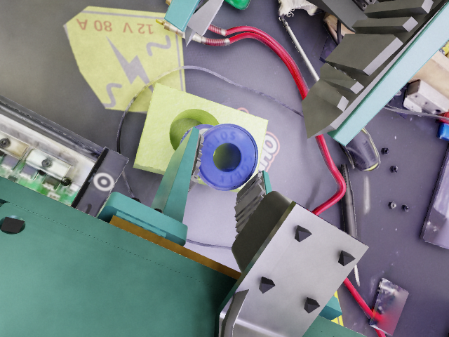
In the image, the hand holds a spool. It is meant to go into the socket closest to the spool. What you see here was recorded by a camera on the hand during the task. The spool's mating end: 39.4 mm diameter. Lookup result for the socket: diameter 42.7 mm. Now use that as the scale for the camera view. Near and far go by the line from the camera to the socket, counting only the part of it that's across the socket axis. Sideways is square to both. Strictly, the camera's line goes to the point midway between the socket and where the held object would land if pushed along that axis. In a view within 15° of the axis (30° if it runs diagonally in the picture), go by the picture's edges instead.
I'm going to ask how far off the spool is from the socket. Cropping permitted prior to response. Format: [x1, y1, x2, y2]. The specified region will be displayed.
[130, 90, 260, 220]
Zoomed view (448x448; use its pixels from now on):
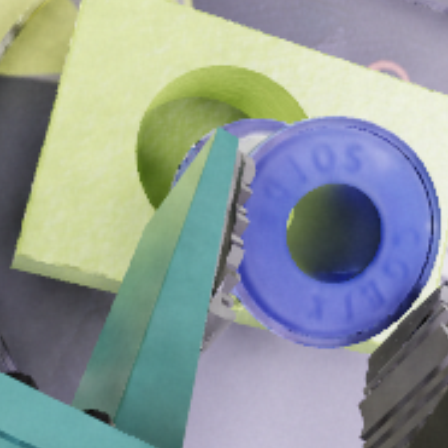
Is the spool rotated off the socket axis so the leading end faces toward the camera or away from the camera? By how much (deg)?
7° away
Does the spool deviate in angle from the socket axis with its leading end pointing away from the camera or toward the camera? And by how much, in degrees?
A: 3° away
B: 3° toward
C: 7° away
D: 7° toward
C
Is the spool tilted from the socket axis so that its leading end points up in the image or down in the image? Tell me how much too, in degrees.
10° up
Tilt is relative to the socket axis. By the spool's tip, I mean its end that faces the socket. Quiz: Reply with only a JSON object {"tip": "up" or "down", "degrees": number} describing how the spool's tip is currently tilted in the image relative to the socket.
{"tip": "up", "degrees": 10}
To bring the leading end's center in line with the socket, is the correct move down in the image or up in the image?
Up
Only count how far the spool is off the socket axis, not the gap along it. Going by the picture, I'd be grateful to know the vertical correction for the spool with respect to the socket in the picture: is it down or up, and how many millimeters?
Up, 13 mm
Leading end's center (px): (257, 208)
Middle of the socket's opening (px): (230, 156)
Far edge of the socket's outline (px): (305, 113)
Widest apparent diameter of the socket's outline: 189 px
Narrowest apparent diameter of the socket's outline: 178 px
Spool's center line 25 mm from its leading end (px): (289, 219)
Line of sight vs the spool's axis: 15°
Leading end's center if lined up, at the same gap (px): (239, 149)
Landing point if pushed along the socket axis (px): (247, 212)
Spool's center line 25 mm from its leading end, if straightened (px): (290, 192)
